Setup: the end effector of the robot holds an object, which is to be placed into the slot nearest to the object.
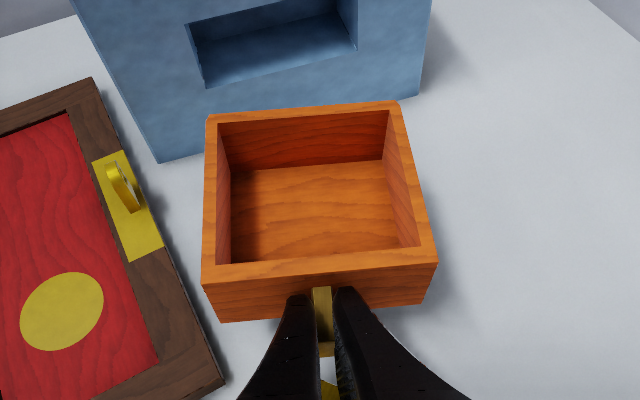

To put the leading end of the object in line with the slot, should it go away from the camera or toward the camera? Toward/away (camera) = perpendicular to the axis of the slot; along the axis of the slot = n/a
toward
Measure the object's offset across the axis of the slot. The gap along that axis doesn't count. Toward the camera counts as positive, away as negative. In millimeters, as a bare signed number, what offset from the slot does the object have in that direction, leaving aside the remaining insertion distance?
-5
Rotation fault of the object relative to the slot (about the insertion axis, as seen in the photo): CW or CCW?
CW
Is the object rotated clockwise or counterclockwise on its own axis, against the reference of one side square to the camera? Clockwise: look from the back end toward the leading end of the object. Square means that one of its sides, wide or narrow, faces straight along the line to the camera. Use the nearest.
clockwise
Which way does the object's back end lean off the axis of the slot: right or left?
left
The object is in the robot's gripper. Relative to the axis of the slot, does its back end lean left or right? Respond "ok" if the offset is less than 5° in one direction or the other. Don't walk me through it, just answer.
left
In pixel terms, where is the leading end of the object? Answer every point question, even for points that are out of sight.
[304, 134]
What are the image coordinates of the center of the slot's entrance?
[278, 38]
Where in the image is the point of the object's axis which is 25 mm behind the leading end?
[311, 204]
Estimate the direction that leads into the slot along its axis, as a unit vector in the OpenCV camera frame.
[-0.29, -0.80, 0.53]
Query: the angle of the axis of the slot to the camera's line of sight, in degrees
40°
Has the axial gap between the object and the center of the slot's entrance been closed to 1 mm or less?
no
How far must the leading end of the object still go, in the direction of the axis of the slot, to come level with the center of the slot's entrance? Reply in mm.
37 mm
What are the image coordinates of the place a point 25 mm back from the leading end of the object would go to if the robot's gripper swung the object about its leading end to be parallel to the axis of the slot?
[329, 201]
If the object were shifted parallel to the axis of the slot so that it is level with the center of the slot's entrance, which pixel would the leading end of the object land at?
[274, 54]
